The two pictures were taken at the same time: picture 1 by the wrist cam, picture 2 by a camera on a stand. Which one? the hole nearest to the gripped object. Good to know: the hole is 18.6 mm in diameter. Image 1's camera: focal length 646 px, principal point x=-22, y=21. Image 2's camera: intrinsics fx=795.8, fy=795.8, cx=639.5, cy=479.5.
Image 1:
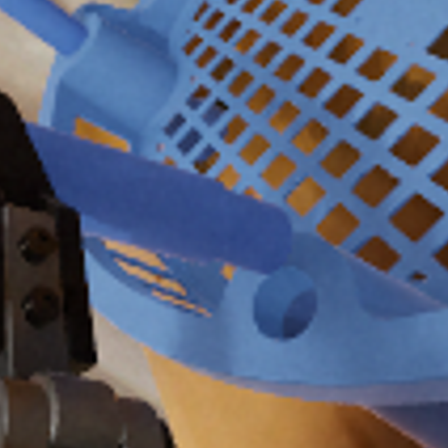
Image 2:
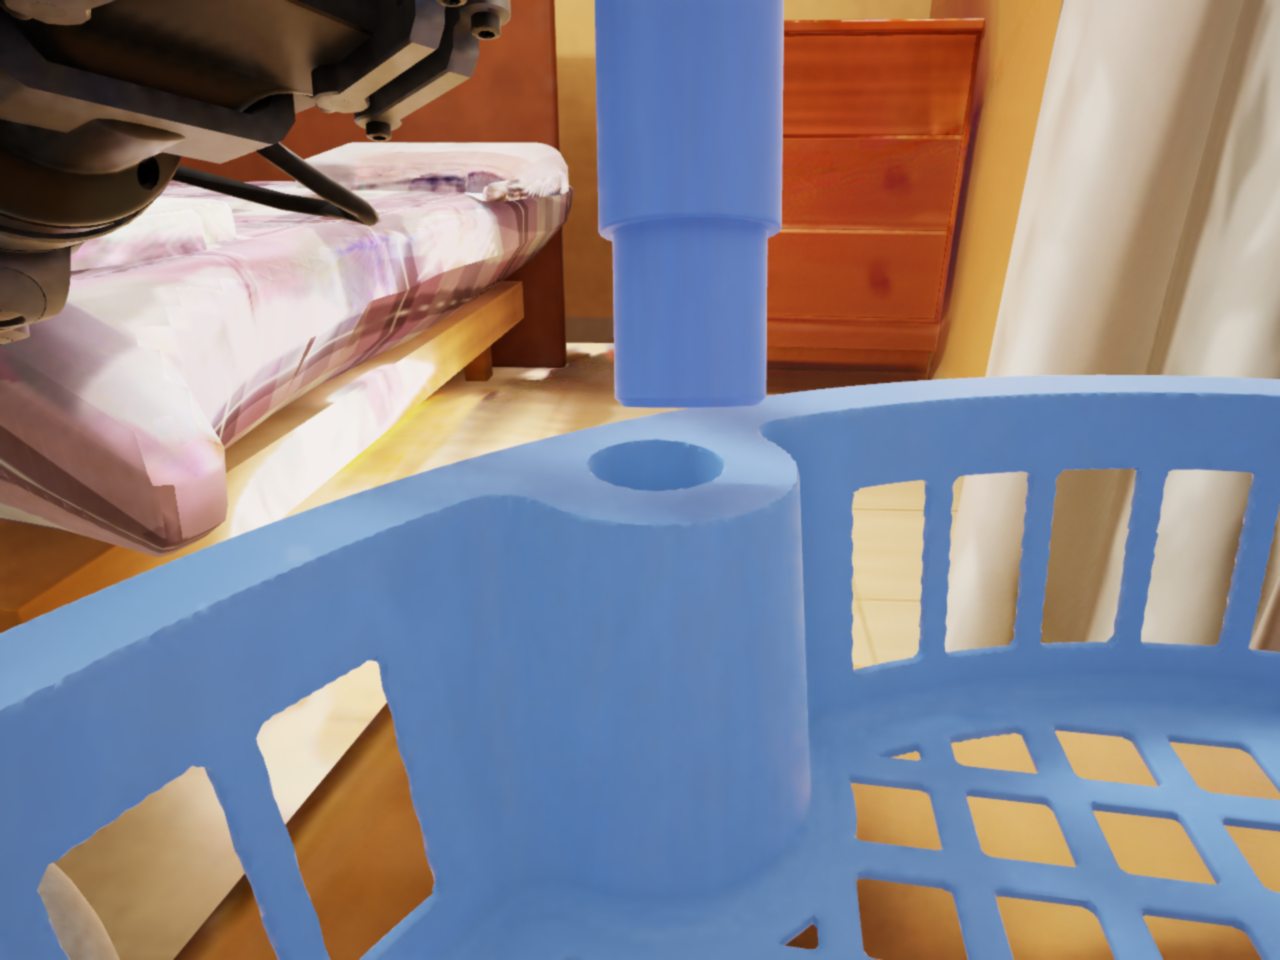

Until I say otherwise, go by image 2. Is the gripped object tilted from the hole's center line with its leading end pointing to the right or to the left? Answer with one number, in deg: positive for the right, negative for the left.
1.4

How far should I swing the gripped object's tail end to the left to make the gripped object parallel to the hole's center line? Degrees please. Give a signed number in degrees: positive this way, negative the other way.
-1.4

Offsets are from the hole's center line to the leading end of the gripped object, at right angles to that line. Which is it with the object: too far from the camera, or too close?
Too close to the camera, 11.1 mm.

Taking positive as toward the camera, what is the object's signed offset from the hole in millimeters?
+11.1 mm

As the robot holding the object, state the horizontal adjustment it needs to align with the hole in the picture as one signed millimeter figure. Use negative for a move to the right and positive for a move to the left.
+4.2 mm

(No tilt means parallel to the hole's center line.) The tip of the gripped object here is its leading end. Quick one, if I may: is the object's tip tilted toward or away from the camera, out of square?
Toward

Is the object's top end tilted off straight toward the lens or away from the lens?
Away from the lens, 15.9 degrees.
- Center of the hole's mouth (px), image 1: x=283, y=303
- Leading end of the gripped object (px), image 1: x=268, y=238
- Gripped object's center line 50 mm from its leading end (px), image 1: x=100, y=190
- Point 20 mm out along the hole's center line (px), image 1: x=229, y=267
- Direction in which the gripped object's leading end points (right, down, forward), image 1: [0.91, 0.32, 0.26]
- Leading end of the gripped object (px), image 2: x=690, y=405
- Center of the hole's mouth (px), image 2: x=656, y=463
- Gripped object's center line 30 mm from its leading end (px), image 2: x=689, y=144
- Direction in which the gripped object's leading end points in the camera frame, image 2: [0.01, 0.99, 0.12]
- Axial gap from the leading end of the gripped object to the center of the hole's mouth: 11.9 mm
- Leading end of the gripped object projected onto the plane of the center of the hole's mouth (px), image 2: x=687, y=496
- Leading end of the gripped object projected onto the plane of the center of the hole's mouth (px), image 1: x=299, y=260
